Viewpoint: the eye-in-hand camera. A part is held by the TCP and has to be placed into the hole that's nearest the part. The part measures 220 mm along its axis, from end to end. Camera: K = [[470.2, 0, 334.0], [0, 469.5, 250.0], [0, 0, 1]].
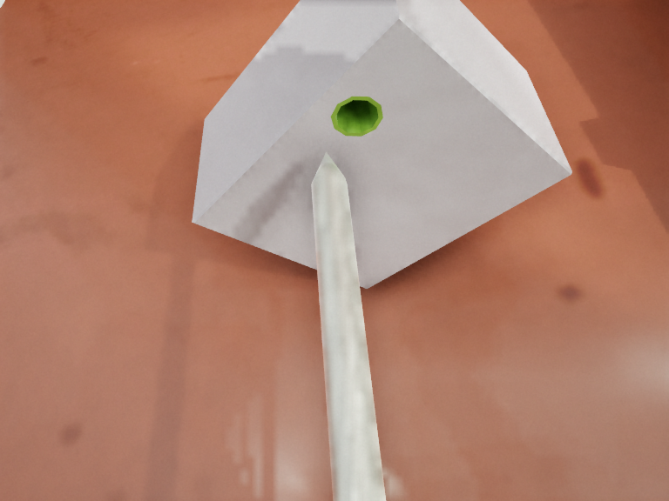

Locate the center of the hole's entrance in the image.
[357, 117]
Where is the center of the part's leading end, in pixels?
[326, 151]
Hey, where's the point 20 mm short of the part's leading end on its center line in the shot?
[337, 276]
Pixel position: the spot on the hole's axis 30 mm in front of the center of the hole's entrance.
[382, 310]
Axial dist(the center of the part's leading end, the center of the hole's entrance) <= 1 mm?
no
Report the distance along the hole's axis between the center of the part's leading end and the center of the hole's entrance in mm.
4.2 mm
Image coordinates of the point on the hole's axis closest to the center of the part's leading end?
[359, 138]
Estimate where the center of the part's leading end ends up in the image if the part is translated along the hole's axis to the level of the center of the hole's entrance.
[324, 130]
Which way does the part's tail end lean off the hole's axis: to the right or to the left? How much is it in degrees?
1° right
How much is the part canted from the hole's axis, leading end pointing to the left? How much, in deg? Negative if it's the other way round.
+1
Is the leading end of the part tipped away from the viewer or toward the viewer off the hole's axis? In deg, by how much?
0°
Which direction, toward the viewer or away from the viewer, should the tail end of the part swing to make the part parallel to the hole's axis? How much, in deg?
0°
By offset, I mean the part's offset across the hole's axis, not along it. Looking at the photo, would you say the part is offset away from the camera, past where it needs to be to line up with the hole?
Yes
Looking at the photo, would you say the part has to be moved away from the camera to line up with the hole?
No
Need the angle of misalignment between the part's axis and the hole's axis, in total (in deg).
1
